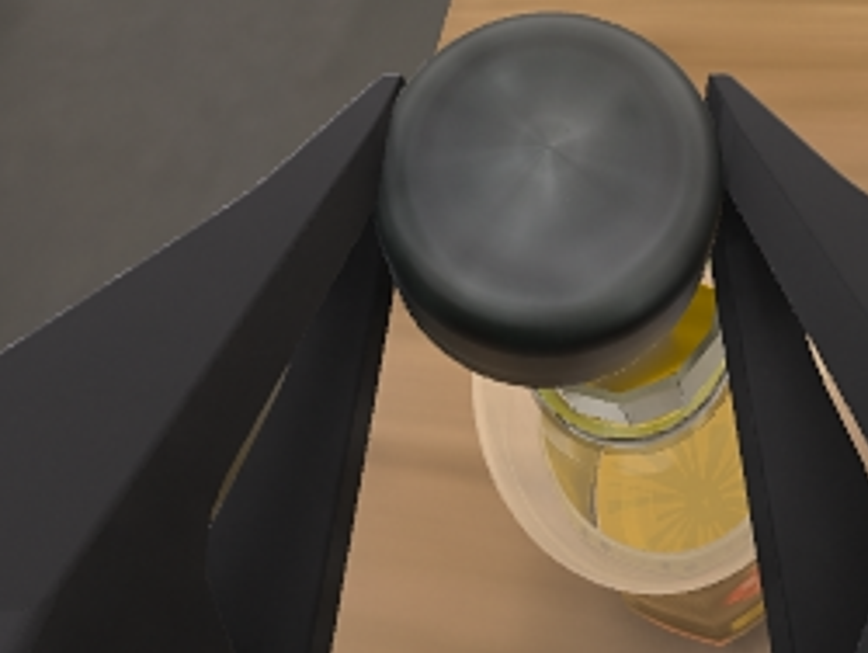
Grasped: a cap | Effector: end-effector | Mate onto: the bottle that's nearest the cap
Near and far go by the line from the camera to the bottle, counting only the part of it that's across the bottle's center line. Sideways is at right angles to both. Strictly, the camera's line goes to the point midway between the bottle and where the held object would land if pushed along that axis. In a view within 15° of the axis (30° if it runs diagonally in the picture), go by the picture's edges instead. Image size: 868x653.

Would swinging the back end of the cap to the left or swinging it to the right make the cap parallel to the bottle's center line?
Left
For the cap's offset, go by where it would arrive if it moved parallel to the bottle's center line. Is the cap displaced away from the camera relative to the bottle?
No
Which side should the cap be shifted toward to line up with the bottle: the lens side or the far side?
the far side
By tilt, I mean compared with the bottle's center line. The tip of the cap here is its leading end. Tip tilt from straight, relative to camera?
5° away from the camera.
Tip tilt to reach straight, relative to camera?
5° toward the camera.
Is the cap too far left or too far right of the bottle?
left
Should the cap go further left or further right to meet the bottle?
right
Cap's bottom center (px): x=550, y=210
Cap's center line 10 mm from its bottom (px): x=549, y=177
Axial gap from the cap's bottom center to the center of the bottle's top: 35.4 mm
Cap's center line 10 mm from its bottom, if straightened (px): x=535, y=176
